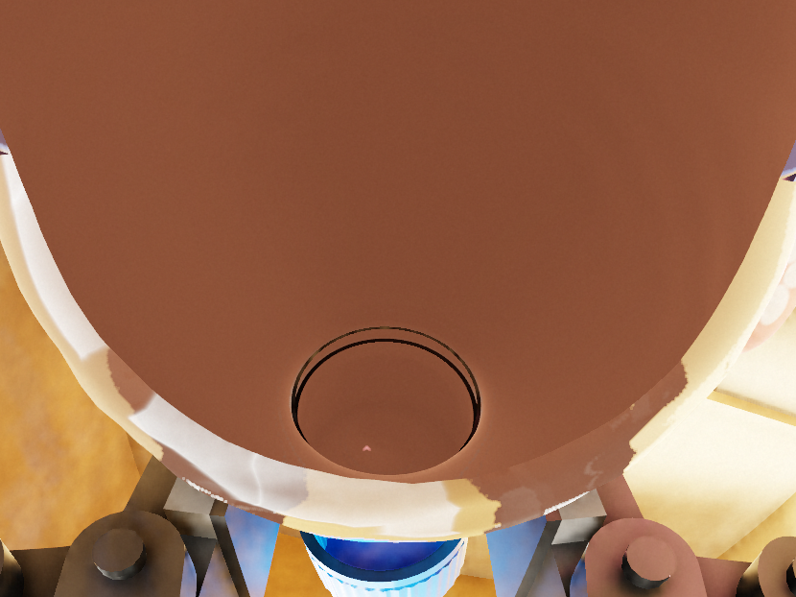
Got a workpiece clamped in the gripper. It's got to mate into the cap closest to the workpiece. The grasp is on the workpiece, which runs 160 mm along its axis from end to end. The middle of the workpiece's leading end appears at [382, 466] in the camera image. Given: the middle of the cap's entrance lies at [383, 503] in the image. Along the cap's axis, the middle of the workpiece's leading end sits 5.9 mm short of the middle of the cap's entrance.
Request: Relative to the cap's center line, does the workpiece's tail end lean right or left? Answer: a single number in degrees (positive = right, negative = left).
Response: 5
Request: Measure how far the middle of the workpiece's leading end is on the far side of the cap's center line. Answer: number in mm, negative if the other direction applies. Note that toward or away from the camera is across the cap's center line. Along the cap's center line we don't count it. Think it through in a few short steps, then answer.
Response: Leading end at [382, 466], cap at [383, 503]
Gap along the axis ≈ 5.9 mm
Pushed straight in, it lands at [385, 486]
Its miss has a component of 16.5 px away from the camera
Scale that way ≈ 4.72 px/mm
Offset = 16.5 / 4.72 = 3.5 mm
Answer: 3.5
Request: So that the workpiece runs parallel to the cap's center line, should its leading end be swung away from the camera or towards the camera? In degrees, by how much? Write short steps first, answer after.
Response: If it were straight, the workpiece would be seen about 38° from end-on
It's seen about 26° from end-on
Its tail end leans 38 - 26 = 12° towards the camera, so its leading end points away from the camera
Answer: Towards, 12°
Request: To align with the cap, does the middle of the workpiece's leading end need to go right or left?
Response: Left
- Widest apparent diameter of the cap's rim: 152 px
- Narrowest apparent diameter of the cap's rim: 124 px
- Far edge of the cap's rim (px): [375, 446]
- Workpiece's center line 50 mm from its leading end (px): [394, 204]
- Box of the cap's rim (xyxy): [307, 445, 459, 570]
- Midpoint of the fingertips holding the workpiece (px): [384, 413]
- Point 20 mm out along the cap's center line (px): [371, 425]
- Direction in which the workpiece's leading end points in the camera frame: [0.04, 0.67, 0.74]
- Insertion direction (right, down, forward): [0.14, 0.80, 0.58]
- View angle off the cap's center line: 33°
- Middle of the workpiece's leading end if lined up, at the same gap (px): [380, 483]
